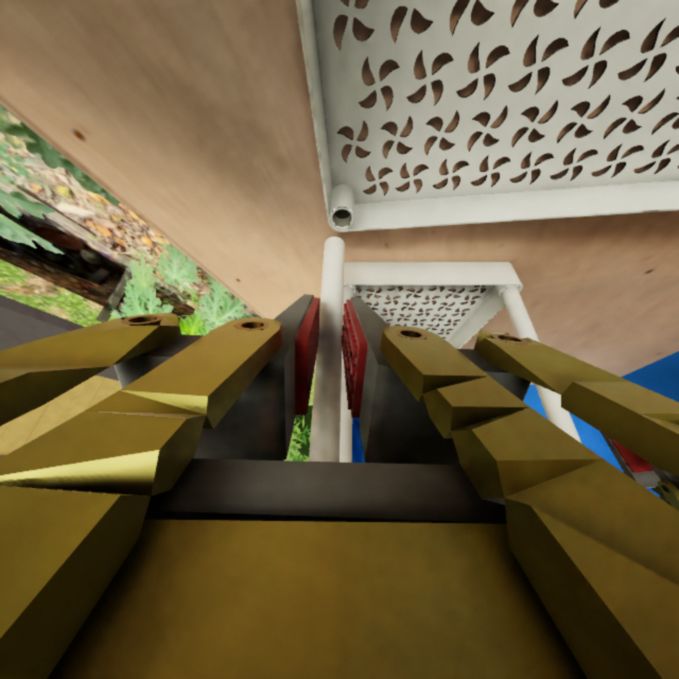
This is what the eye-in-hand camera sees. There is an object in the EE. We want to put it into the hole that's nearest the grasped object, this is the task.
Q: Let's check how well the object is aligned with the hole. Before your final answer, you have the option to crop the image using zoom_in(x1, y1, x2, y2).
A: zoom_in(270, 180, 380, 290)
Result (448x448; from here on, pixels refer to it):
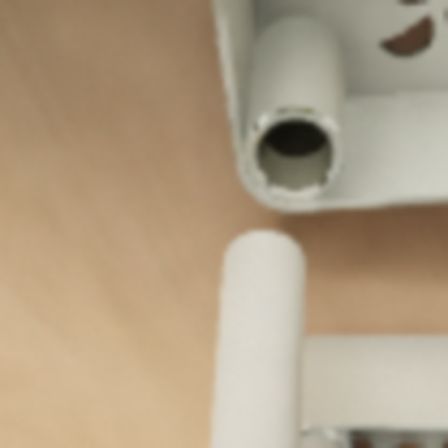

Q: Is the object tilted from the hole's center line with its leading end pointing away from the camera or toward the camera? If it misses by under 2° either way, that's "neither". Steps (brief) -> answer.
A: If it were straight, the object would be seen about 40° from end-on
It's seen about 44° from end-on
Its tail end leans 44 - 40 = 4° away from the camera, so its leading end points toward the camera
=> Toward

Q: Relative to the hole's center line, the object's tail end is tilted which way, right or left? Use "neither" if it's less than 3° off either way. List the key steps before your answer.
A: Leading end at (264, 262)
20 mm back along its center line: (259, 370)
If it were straight, that would be at (260, 364)
The difference has a component of 0.9 px left
At about 7.19 px/mm, that's 0.9 / 7.19 = 0.1 mm
Its tail end leans asin(0.1 / 20) = 0° that way
=> neither
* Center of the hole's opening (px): (295, 157)
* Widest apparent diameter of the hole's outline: 77 px
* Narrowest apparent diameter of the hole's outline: 71 px
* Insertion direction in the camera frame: [0.02, -0.89, 0.46]
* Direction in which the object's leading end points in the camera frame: [0.03, -0.91, 0.41]
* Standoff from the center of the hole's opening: 24.2 mm
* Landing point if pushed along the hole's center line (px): (269, 156)
